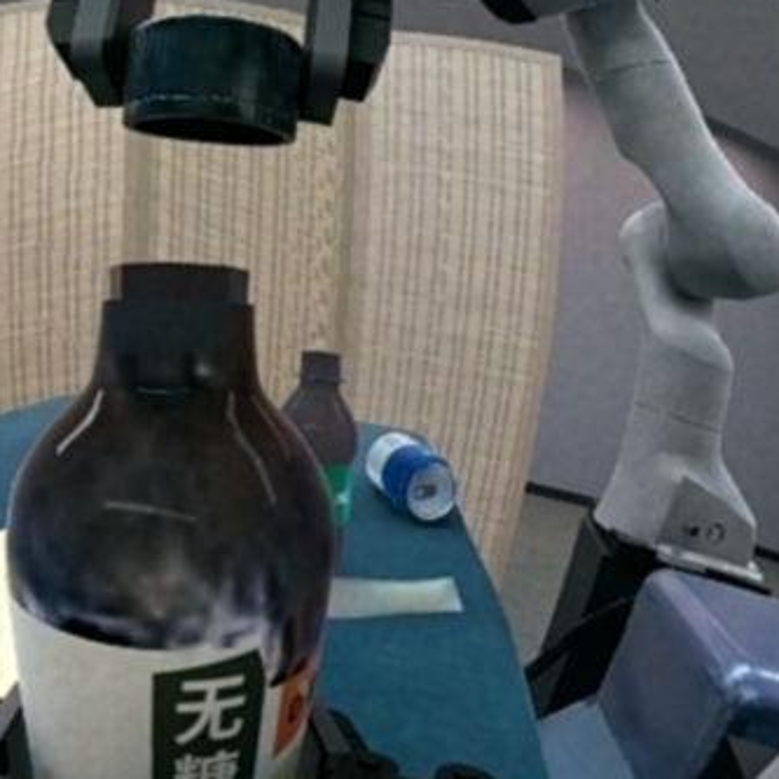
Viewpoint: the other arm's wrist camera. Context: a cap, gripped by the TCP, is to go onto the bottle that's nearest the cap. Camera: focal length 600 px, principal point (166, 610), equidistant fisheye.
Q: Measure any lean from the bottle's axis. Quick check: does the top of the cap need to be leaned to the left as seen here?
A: Yes.

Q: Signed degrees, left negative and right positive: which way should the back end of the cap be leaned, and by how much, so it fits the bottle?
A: -3°

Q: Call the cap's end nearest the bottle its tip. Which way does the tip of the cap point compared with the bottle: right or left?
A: Left

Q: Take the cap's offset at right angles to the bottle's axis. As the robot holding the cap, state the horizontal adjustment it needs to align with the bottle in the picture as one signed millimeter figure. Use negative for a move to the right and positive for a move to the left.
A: +4.1 mm

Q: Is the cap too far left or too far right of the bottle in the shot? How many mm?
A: Right, 4.1 mm

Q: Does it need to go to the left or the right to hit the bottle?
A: left

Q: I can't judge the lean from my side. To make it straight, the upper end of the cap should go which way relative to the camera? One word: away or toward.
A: away

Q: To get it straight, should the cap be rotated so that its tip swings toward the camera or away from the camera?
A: Toward the camera

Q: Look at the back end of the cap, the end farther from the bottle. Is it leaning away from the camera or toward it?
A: Toward it
